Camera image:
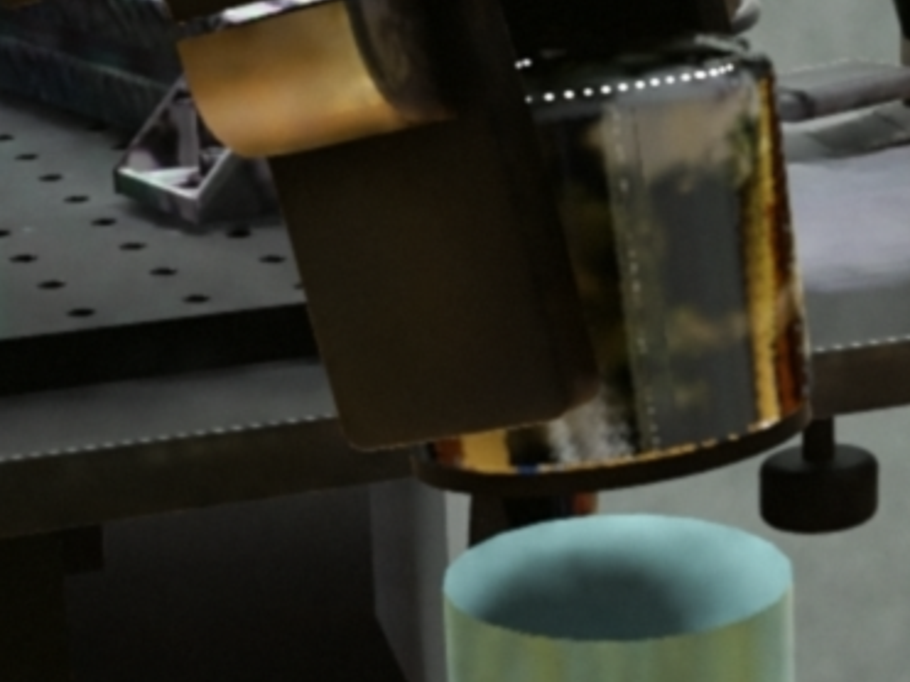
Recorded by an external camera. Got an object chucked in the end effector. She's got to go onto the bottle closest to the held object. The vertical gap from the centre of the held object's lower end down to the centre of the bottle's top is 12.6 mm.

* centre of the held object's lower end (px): (612, 442)
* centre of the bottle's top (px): (618, 572)
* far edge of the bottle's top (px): (616, 512)
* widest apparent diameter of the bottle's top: 347 px
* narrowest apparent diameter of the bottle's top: 124 px
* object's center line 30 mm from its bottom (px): (560, 111)
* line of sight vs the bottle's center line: 69°
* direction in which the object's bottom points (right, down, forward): [0.14, 0.94, 0.32]
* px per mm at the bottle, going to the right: 10.9
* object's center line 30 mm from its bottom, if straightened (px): (605, 112)
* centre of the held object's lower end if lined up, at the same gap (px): (615, 442)
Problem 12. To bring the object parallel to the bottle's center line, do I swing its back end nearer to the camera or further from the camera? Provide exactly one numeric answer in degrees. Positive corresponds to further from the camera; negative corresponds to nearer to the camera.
-4
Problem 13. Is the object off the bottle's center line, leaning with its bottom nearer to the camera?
yes
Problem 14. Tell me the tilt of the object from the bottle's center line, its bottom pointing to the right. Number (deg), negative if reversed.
8
